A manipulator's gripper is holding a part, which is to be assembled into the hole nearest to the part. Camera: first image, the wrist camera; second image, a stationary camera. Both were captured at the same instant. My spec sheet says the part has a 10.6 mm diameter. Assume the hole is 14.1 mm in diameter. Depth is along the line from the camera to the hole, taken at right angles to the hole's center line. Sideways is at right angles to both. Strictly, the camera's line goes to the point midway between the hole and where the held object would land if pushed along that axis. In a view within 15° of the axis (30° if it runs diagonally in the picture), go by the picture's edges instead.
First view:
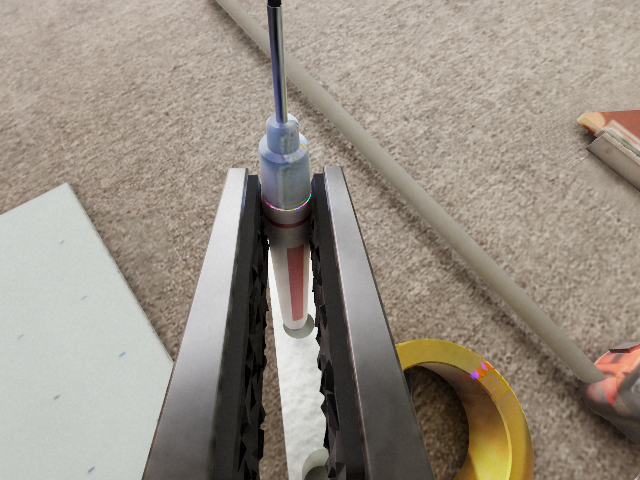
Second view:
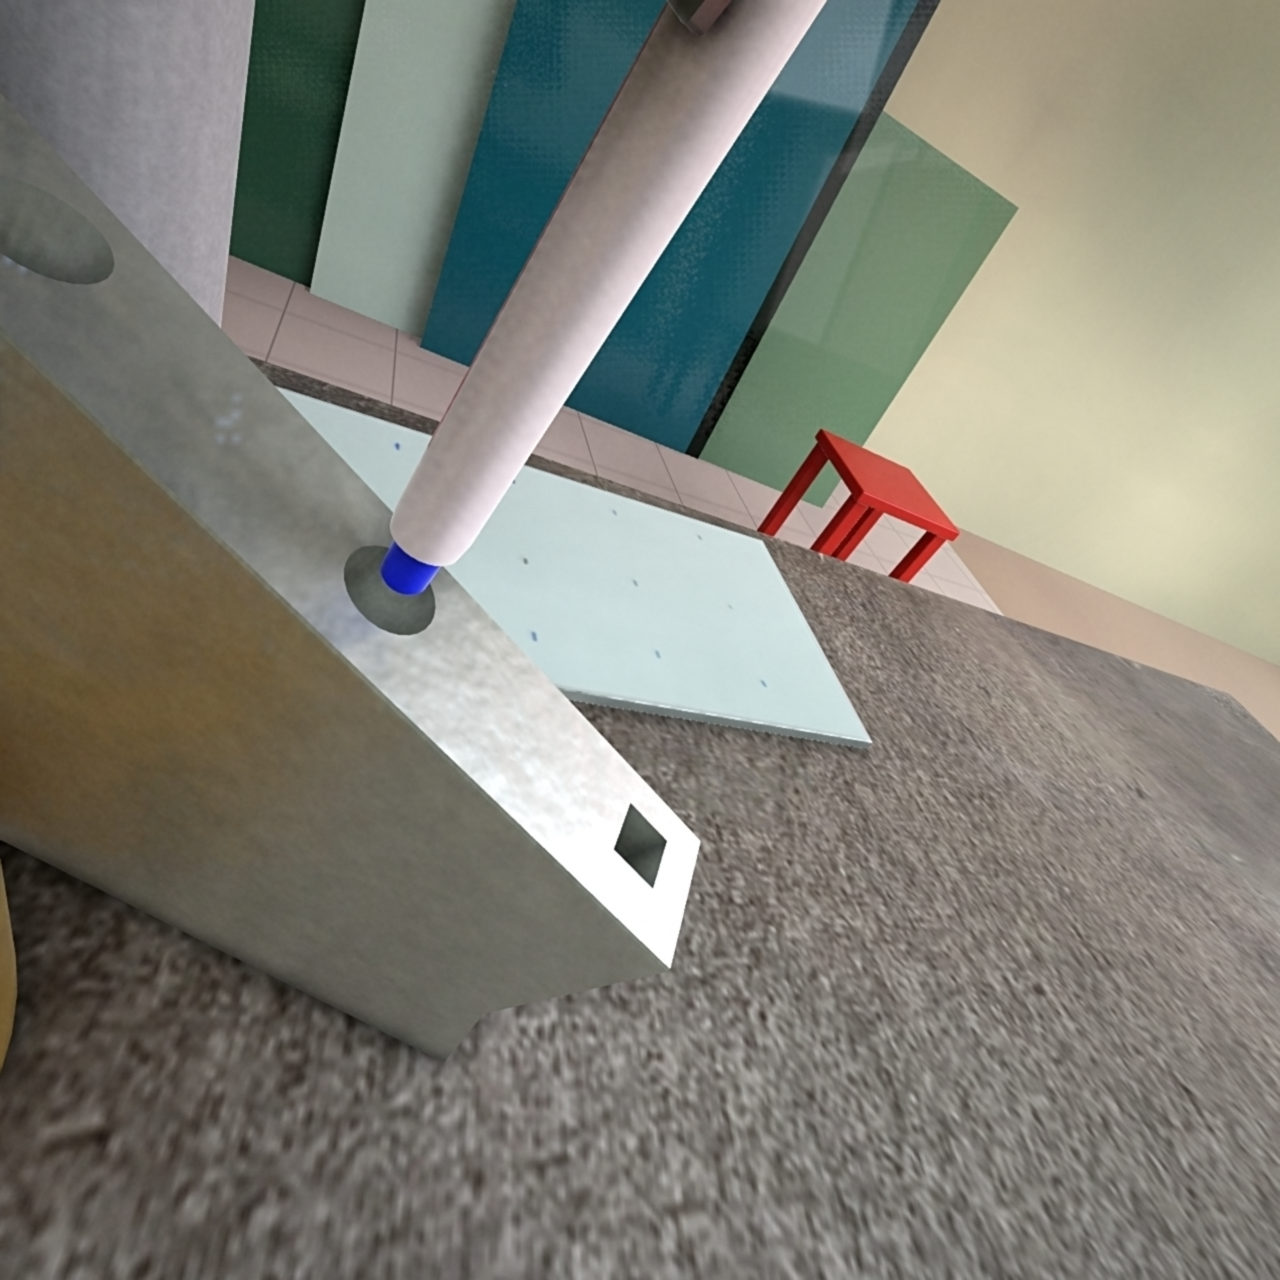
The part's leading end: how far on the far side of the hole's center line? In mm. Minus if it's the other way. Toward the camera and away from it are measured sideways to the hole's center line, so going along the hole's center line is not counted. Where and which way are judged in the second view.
2
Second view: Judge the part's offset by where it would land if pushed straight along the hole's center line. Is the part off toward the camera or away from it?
away
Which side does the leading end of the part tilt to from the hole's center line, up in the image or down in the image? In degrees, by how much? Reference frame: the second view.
down, 14°
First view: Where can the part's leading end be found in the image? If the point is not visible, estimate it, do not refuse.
(295,323)
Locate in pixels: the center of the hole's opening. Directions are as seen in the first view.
(298,324)
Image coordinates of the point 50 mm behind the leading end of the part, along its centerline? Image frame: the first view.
(292,276)
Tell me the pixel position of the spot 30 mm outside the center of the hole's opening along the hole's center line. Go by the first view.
(297,282)
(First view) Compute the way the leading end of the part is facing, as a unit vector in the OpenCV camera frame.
[-0.05, 0.52, 0.85]
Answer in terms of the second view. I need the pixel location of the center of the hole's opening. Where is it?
(392,589)
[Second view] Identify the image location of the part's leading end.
(401,579)
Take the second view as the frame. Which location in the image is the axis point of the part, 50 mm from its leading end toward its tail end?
(593,256)
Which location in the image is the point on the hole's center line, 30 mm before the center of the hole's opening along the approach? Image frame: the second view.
(534,470)
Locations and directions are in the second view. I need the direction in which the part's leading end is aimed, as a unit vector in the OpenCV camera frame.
[-0.57, 0.60, 0.56]
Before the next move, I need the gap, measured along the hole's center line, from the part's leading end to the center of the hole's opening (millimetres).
1 mm
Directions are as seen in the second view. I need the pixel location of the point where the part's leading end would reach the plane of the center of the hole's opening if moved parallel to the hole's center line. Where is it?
(397,583)
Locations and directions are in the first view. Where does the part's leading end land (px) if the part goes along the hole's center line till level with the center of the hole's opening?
(295,325)
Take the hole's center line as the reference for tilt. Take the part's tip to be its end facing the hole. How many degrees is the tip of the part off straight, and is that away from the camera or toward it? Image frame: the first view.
14°, away from the camera
